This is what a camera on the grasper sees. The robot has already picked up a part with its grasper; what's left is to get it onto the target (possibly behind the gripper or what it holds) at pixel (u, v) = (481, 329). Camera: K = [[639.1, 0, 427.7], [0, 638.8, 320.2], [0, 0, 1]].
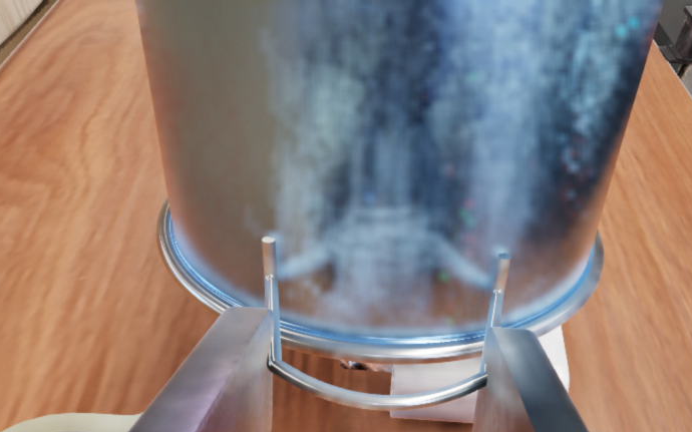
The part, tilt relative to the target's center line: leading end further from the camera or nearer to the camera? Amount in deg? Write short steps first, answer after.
If it were straight, the part would be seen about 52° from end-on
It's seen about 61° from end-on
Its back end leans 61 - 52 = 9° further from the camera, so its leading end points nearer to the camera
So: Nearer, 9°

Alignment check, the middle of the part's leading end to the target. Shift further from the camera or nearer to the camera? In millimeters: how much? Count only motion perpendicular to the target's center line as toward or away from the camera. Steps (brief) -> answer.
Leading end at (387, 222), target at (481, 329)
Gap along the axis ≈ 38.6 mm
Pushed straight on, it lands at (380, 335)
Its miss has a component of 20.8 px nearer to the camera
Scale that way ≈ 2.69 px/mm
Offset = 20.8 / 2.69 = 7.7 mm
So: Further, 7.7 mm

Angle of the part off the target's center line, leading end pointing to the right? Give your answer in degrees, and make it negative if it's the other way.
+1
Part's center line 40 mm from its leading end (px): (400, 35)
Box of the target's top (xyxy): [393, 285, 572, 377]
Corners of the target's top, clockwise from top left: (398, 285), (558, 298), (572, 377), (393, 364)
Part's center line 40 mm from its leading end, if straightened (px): (399, 47)
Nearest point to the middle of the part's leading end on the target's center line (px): (507, 219)
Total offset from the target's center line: 28.2 mm
